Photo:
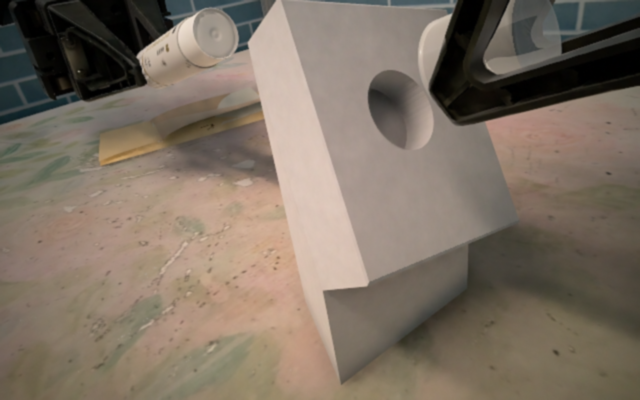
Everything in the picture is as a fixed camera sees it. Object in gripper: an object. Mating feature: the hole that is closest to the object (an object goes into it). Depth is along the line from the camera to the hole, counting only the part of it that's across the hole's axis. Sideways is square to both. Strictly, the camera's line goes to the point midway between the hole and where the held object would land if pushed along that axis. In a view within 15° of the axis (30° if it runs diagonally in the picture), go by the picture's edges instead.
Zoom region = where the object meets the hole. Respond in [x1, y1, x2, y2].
[310, 0, 610, 300]
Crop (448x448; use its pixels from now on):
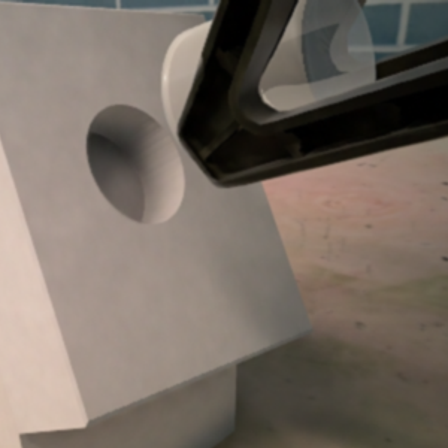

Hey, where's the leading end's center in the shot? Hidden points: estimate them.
(205, 99)

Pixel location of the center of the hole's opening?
(137, 163)

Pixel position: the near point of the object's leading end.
(166, 122)

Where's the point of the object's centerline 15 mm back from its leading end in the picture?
(279, 75)

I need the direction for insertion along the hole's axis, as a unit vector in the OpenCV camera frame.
[-0.51, 0.23, 0.83]

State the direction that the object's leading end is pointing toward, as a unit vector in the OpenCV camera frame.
[-0.60, 0.01, 0.80]

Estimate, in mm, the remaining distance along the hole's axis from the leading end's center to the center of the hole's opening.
24.3 mm

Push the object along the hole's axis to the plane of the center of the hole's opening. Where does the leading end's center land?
(122, 152)

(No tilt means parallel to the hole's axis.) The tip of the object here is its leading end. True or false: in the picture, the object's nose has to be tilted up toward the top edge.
False

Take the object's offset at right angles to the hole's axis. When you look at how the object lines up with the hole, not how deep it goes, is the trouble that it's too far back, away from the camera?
No

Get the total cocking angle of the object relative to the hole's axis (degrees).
14°
